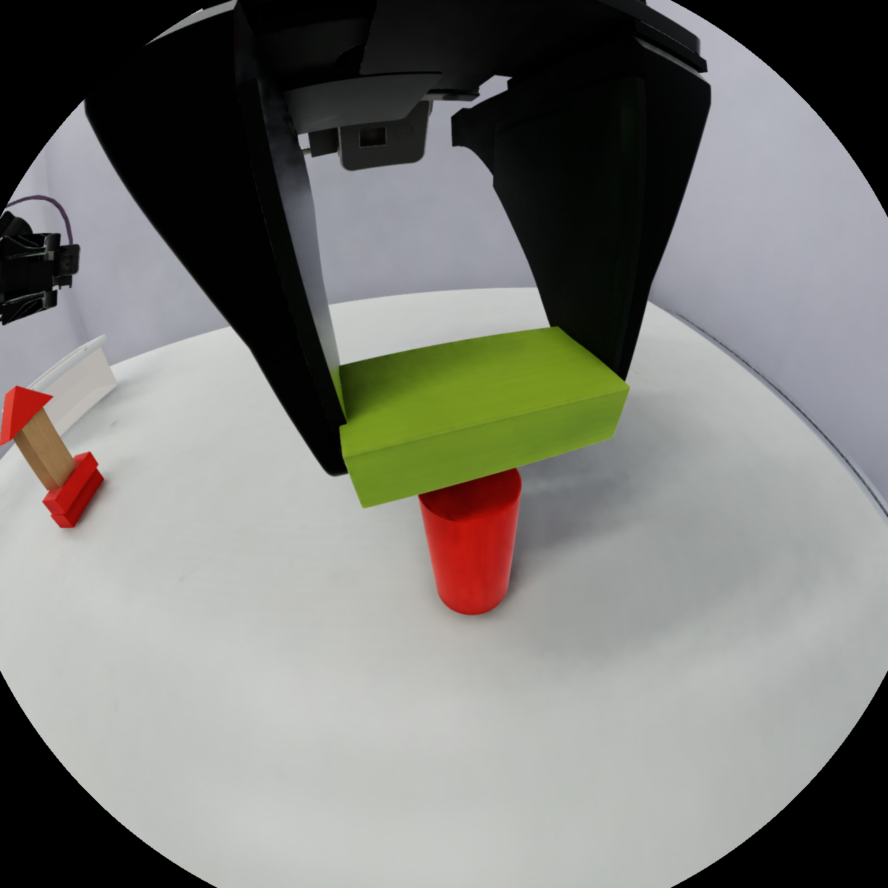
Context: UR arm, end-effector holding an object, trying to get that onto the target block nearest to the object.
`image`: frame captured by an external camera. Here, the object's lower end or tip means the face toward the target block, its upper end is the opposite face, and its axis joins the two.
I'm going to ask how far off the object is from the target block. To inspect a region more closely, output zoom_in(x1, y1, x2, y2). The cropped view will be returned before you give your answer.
zoom_in(230, 240, 650, 660)
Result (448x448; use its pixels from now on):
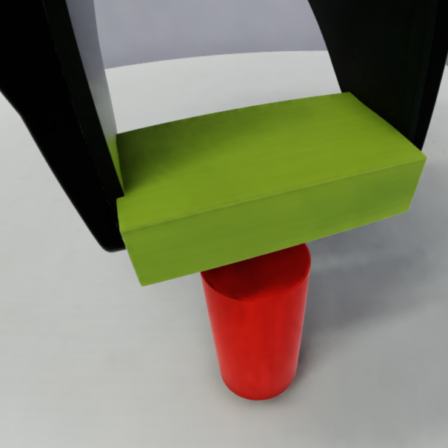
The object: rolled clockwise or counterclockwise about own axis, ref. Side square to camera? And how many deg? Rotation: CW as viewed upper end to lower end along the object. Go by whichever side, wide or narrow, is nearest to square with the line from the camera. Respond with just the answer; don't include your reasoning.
counterclockwise, 22 degrees
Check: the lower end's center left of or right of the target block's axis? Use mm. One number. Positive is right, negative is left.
+2.2
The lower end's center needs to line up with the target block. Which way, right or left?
left
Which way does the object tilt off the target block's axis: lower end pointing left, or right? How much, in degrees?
left, 2 degrees
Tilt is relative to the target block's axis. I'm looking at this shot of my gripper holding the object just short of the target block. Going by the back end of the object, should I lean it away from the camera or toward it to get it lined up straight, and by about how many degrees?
Away from the camera, 6°
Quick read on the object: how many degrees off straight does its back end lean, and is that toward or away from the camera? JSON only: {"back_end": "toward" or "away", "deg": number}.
{"back_end": "toward", "deg": 6}
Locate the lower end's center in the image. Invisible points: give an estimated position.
x=263, y=199
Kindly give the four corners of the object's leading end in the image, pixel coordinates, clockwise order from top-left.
x=125, y=188, x=342, y=141, x=408, y=212, x=141, y=288
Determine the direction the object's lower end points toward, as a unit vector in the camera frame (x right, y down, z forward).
[0.05, 0.71, 0.70]
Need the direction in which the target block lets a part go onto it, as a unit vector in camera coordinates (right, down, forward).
[0.08, 0.78, 0.62]
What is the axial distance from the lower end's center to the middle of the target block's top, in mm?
15.8 mm
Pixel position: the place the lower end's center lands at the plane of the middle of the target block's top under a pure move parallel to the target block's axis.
x=264, y=258
